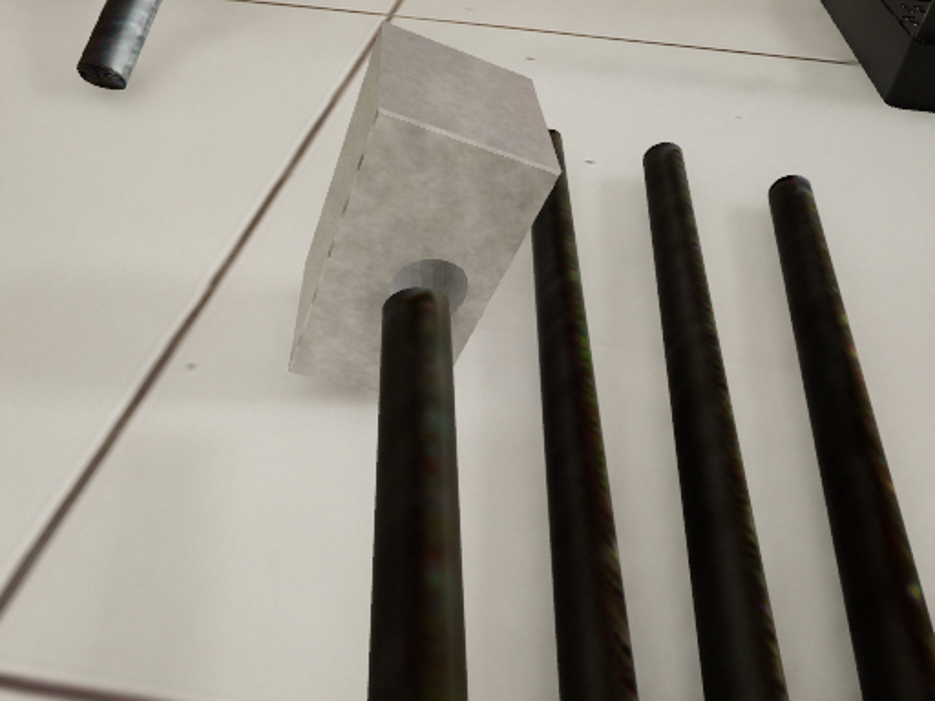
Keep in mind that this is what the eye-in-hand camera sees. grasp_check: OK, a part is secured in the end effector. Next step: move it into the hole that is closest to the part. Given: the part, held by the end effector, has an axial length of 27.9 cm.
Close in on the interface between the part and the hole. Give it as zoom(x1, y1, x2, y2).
zoom(200, 150, 600, 550)
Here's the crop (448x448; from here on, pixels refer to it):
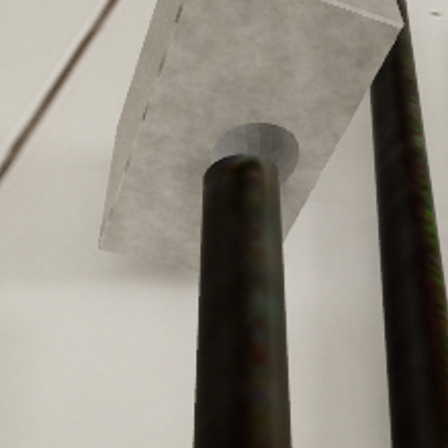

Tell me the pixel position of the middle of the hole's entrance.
x=256, y=157

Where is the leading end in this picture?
x=242, y=181

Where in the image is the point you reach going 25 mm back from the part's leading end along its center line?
x=243, y=265

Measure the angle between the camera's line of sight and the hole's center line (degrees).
39°

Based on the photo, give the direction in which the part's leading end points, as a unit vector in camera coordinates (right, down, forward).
[-0.05, -0.75, 0.66]

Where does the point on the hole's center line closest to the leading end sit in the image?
x=258, y=199

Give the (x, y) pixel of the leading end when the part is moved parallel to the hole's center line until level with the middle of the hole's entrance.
x=241, y=140

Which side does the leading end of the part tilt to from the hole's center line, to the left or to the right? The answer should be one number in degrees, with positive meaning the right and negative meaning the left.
1

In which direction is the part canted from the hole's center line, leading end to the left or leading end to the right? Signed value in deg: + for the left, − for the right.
-1

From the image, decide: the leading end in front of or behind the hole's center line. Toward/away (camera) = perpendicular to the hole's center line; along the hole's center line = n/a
In front

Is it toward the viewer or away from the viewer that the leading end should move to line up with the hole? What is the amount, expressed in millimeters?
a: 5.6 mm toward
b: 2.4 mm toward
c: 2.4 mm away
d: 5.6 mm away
d

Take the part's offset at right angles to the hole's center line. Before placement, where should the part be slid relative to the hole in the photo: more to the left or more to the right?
It should be slid more to the right.

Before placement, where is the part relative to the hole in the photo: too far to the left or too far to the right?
It's too far to the left.

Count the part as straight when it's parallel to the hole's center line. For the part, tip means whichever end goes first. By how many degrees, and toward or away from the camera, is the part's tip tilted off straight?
5 degrees, toward the camera.

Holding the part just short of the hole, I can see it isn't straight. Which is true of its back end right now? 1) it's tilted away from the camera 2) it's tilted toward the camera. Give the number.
1
